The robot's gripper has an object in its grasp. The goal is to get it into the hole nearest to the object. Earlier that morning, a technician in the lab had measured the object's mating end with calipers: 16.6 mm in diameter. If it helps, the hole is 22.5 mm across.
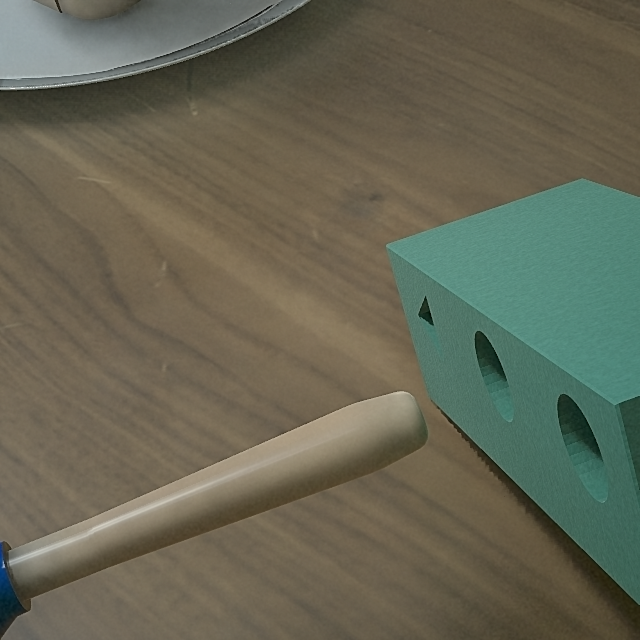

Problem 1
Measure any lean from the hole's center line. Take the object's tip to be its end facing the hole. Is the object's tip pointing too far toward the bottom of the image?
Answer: No
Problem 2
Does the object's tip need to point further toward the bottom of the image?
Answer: Yes
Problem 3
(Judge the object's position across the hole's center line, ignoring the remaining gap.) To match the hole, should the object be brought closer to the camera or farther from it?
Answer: Closer
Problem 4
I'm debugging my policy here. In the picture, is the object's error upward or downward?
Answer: Downward
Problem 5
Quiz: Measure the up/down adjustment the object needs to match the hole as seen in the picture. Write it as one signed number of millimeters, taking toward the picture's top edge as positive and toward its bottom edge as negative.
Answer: +3 mm
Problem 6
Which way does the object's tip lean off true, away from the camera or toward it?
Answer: Toward
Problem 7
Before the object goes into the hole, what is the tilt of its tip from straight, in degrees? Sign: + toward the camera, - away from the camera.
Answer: +4.6°
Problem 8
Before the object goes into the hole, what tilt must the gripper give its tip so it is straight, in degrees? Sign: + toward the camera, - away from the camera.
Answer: -4.6°
